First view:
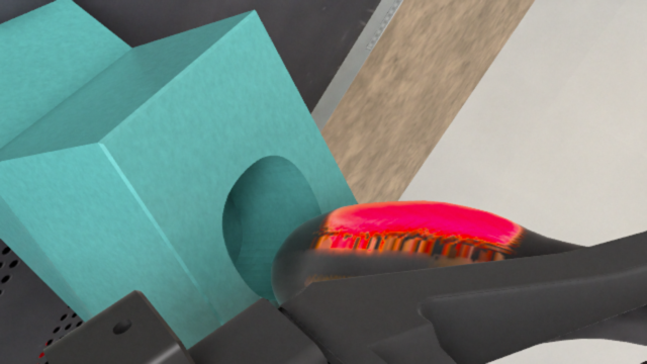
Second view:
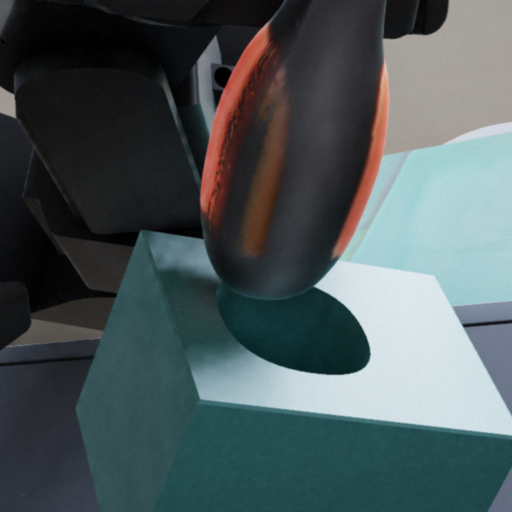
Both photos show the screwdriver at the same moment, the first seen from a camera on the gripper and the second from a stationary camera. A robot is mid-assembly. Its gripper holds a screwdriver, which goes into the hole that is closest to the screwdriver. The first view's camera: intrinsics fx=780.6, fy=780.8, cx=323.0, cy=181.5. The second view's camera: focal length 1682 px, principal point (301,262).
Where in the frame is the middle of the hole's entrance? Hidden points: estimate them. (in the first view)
(276,227)

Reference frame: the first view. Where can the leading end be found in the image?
(289,273)

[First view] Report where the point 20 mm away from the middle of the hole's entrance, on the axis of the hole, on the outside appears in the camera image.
(342,223)

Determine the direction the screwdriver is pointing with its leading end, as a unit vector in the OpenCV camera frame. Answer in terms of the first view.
[-0.83, 0.01, 0.55]

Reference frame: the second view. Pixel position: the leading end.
(256,278)

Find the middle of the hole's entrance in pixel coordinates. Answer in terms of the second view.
(293,323)

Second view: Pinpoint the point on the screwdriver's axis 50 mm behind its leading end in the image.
(317,65)

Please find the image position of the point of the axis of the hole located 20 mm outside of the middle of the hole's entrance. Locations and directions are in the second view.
(328,242)

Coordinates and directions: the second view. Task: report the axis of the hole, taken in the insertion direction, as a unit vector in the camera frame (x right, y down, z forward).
[-0.34, 0.80, 0.49]

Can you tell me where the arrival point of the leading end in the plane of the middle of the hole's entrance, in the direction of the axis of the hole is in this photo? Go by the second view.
(249,296)

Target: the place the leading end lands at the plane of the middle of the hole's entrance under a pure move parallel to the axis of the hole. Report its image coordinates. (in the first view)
(275,273)

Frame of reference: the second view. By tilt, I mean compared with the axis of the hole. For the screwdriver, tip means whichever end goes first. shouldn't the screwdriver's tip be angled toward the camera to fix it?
yes

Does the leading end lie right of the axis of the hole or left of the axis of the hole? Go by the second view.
left

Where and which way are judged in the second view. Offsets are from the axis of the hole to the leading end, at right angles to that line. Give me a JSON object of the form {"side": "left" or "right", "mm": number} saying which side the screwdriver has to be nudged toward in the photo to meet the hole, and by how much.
{"side": "right", "mm": 10.3}

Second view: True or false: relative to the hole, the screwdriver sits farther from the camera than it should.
True

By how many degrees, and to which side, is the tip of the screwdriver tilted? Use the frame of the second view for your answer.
5° to the right

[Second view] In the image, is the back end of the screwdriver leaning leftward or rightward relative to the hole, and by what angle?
Leftward, 5°

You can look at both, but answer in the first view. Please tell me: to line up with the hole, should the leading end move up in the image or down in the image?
up

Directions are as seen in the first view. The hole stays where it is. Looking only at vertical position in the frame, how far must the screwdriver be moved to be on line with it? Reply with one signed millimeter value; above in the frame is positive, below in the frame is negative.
+10.7 mm
